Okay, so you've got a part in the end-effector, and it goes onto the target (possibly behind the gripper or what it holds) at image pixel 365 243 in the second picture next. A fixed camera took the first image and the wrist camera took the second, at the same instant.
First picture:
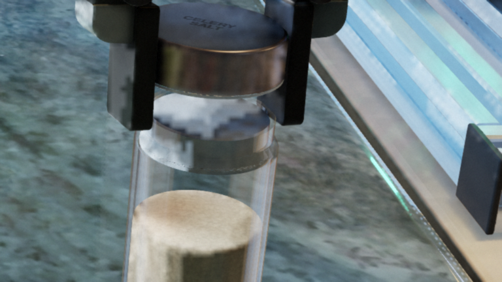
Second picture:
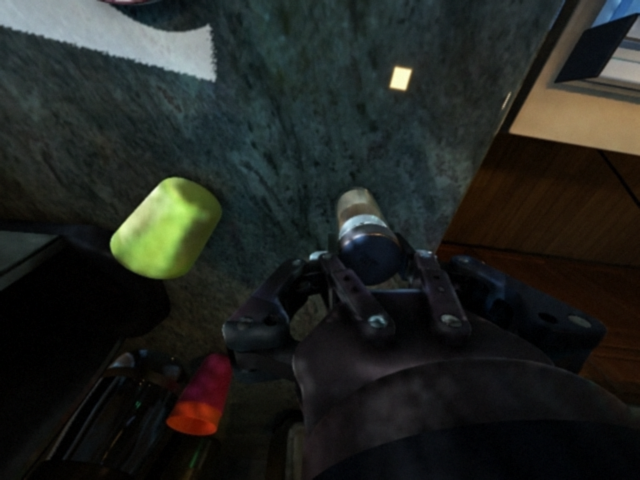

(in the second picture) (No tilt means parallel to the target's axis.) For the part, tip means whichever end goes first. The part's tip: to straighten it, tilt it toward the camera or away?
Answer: Toward, by 2°.
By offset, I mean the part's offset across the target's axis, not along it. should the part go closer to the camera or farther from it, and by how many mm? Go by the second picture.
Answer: farther from the camera, 2.1 mm
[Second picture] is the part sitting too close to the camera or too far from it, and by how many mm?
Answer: too close to the camera, 2.1 mm
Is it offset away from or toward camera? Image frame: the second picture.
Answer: Toward
